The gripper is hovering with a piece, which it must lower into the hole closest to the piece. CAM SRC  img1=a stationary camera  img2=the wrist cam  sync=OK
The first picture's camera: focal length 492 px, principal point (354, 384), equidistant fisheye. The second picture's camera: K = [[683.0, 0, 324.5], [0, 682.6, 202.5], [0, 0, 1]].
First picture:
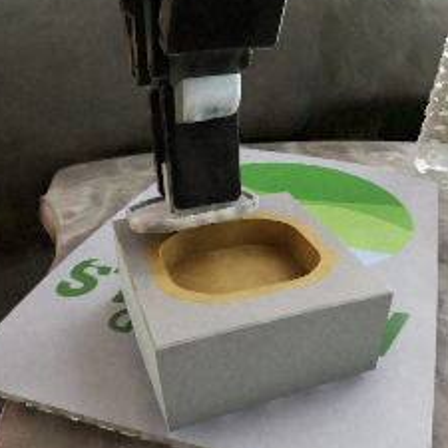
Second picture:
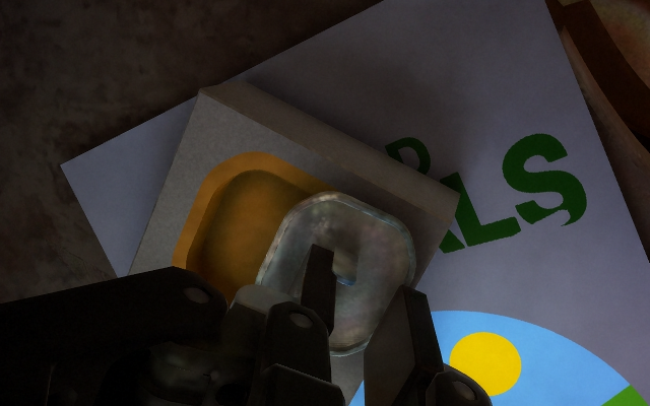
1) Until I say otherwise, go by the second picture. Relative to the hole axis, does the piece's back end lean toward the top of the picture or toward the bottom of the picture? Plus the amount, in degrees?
3° down
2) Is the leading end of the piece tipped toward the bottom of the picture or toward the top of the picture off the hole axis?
up
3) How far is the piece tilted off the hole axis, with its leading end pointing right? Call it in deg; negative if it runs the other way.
-11
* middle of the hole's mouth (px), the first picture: (238, 251)
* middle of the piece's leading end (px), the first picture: (191, 212)
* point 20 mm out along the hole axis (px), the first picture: (240, 188)
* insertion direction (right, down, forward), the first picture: [-0.15, 0.70, 0.70]
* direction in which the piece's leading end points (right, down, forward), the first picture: [-0.02, 0.81, 0.59]
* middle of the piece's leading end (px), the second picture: (334, 273)
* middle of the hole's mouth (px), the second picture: (264, 260)
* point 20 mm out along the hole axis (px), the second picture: (235, 288)
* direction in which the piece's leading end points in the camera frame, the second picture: [0.06, -0.31, 0.95]
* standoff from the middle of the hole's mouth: 6.4 mm
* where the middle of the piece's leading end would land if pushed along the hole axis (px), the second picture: (340, 264)
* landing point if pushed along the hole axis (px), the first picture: (191, 230)
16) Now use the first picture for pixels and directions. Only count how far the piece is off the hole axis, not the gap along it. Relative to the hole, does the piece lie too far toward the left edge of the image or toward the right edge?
It lies too far toward the left edge.
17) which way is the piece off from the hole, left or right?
left
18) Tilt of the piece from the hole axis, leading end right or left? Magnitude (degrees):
5° right
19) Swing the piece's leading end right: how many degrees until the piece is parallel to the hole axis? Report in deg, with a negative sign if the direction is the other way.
-5
